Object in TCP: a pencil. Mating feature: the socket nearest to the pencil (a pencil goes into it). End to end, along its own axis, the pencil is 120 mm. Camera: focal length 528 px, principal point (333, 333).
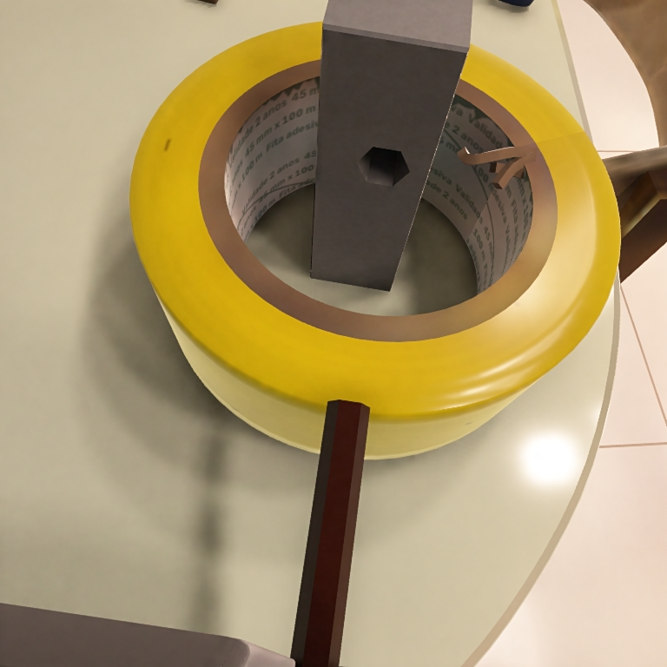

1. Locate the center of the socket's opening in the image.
(383, 167)
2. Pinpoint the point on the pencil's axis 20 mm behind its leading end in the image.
(332, 523)
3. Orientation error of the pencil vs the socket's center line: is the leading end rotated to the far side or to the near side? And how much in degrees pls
near side, 8°
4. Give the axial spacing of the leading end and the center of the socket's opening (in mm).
55 mm
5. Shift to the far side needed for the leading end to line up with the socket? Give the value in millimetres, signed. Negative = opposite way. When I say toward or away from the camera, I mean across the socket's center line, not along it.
0
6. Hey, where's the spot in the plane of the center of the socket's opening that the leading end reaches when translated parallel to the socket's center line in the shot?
(384, 168)
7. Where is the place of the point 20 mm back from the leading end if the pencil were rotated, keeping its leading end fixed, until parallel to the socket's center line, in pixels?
(331, 522)
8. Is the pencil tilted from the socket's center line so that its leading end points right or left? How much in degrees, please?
left, 1°
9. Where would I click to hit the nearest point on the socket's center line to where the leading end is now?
(347, 403)
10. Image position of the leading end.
(349, 403)
